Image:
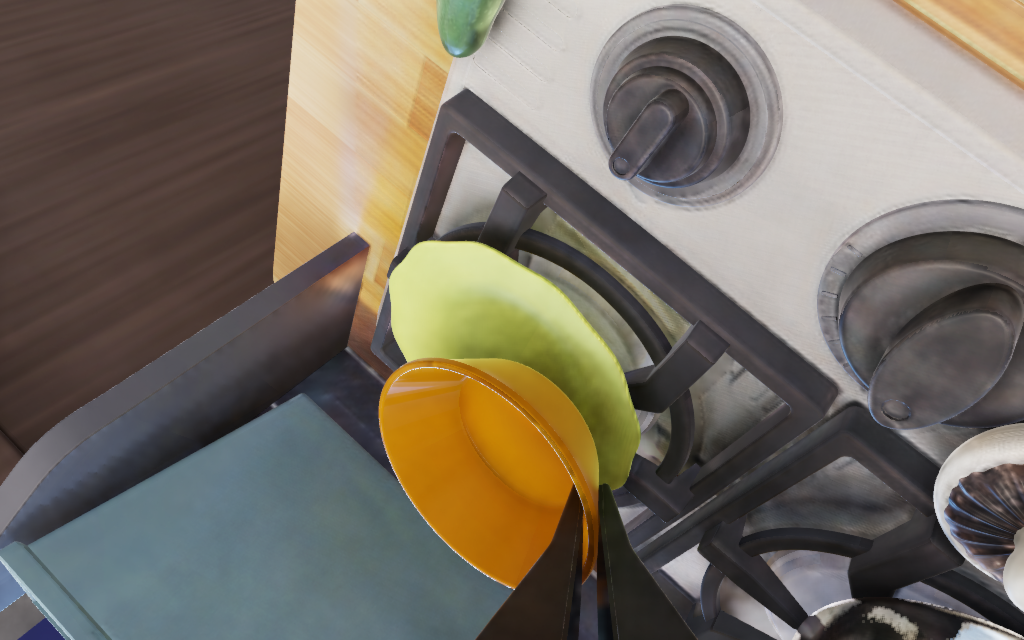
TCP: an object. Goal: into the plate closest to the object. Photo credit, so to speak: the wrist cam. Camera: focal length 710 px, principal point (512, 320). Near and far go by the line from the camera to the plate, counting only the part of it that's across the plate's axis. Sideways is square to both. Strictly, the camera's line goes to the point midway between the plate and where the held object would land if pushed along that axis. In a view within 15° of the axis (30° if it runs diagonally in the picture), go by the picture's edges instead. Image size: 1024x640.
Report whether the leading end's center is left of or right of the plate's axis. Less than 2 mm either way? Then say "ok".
Right
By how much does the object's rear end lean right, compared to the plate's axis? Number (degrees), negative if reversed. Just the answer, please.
-3
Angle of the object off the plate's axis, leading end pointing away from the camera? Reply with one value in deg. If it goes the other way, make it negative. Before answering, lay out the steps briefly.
If it were straight, the object would be seen about 57° from end-on
It's seen about 53° from end-on
Its rear end leans 57 - 53 = 4° toward the camera, so its leading end points away from the camera
=> +4
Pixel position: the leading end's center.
(528, 431)
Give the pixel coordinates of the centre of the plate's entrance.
(498, 380)
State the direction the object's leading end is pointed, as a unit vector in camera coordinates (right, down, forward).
[0.59, -0.45, 0.67]
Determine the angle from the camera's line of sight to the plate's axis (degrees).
56
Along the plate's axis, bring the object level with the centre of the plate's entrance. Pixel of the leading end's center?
(539, 419)
